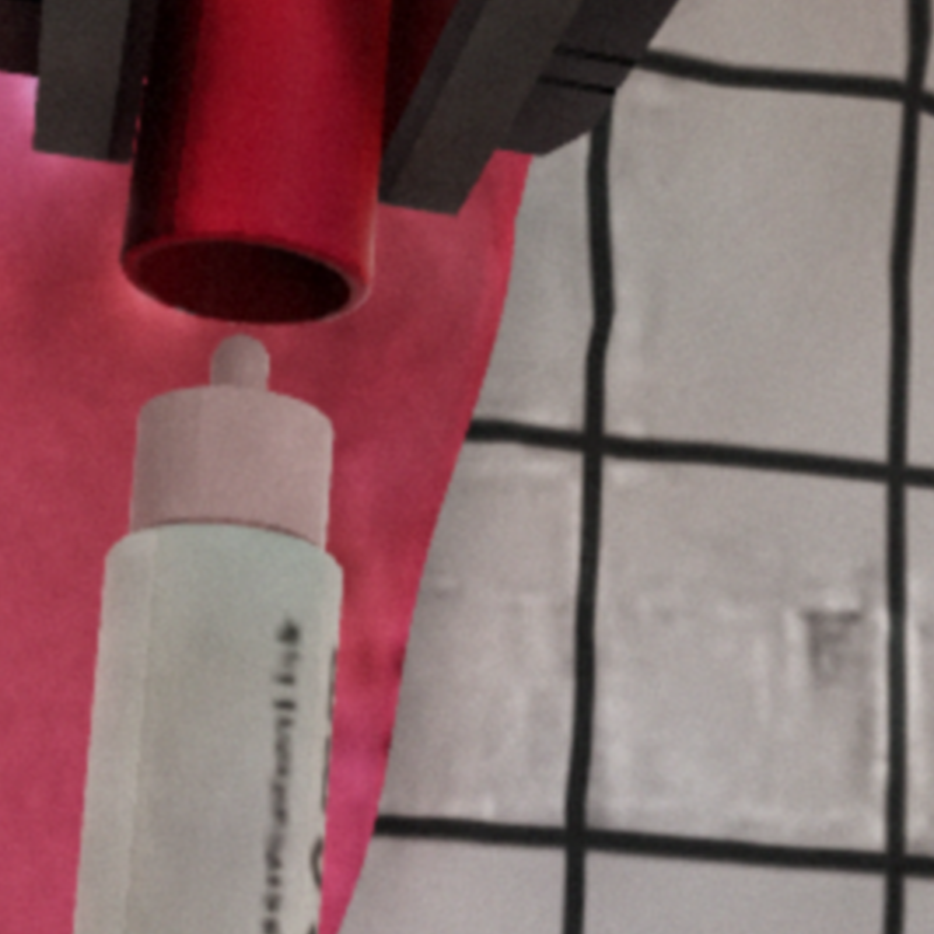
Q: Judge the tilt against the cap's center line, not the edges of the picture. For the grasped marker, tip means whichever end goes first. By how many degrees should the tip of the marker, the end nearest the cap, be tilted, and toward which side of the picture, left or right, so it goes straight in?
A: 2° to the right
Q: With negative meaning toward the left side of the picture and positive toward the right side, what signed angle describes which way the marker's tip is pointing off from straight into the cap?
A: -2°
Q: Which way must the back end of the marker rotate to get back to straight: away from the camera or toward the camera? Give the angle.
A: Away from the camera, 4°
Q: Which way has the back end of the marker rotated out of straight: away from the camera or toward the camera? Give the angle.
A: Toward the camera, 4°
